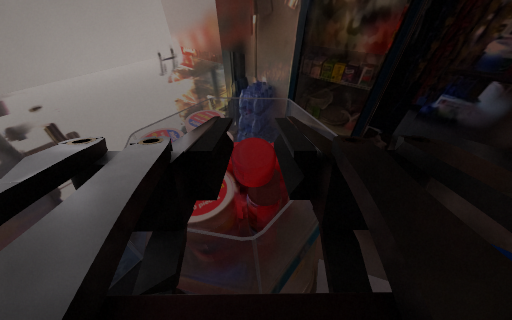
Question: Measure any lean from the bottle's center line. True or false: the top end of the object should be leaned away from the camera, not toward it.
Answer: True

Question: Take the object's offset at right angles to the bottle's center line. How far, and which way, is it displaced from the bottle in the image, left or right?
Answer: 8 mm left

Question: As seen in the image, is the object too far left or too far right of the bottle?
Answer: Too far left
